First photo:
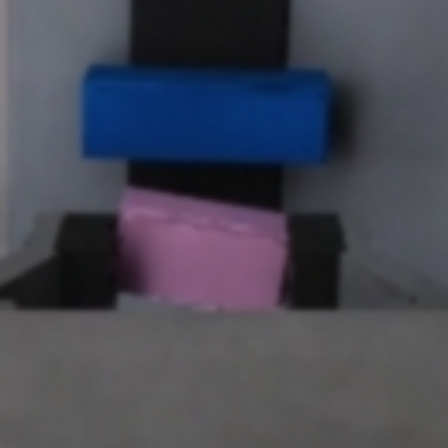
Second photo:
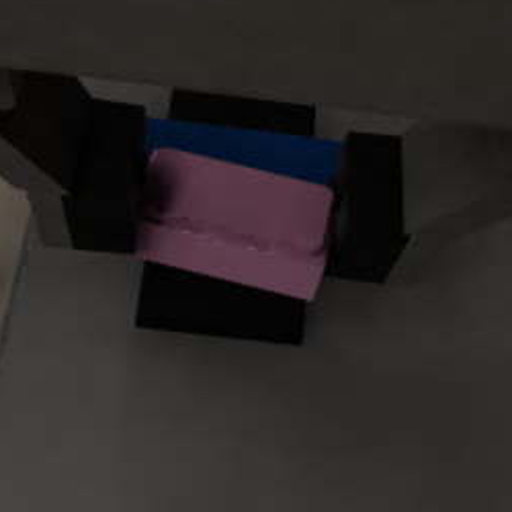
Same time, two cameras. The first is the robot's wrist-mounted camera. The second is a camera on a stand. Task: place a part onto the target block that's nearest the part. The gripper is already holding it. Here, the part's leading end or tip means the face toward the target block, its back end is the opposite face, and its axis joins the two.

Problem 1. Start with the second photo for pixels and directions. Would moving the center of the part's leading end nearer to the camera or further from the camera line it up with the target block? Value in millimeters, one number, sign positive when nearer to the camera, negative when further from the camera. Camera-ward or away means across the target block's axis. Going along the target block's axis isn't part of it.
-21.4
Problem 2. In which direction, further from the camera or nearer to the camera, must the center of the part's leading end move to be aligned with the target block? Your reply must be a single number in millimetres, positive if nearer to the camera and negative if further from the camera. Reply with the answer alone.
-21.4
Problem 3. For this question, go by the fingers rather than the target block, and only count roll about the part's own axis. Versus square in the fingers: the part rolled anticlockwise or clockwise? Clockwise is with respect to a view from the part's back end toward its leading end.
Clockwise
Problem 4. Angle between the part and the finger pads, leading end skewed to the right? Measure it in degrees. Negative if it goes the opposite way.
0.1
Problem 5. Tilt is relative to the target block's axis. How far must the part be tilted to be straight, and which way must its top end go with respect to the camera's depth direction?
7.5 degrees, top end toward the camera
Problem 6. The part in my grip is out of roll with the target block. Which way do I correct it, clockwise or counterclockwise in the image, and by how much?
Counterclockwise, by 8.8°.
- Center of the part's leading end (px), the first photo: [202, 241]
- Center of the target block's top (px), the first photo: [206, 126]
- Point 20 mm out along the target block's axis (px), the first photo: [203, 173]
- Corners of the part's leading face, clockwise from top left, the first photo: [126, 186], [292, 215], [276, 296], [111, 268]
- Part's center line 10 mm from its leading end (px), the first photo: [201, 263]
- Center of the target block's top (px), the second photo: [239, 156]
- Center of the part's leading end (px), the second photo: [230, 242]
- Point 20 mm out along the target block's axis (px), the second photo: [250, 78]
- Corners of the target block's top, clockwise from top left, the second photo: [124, 112], [359, 141], [358, 201], [113, 172]
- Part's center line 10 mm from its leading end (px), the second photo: [236, 202]
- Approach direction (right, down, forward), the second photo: [-0.07, 0.38, 0.92]
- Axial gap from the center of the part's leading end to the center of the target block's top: 4.0 mm
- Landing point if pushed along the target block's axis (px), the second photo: [228, 253]
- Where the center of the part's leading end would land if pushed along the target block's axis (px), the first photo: [202, 231]
